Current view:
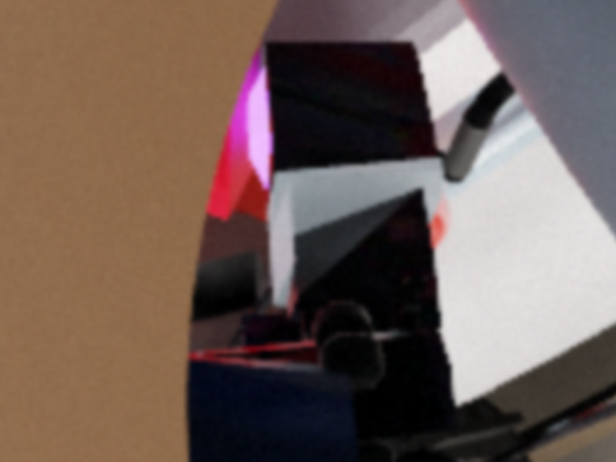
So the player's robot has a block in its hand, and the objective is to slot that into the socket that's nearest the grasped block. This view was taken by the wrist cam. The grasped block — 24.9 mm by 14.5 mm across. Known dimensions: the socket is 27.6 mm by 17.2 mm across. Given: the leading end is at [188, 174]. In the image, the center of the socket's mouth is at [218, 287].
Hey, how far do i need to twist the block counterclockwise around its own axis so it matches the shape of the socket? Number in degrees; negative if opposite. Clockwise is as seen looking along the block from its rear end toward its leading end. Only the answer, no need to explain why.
38.4

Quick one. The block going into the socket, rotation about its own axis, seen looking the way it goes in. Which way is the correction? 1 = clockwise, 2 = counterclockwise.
2
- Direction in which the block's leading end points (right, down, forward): [0.03, 0.57, 0.82]

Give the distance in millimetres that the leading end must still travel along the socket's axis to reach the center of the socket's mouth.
Can't tell exactly from this far: probably 56 to 83 mm. A closer look would settle it.
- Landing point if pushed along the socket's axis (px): [201, 287]
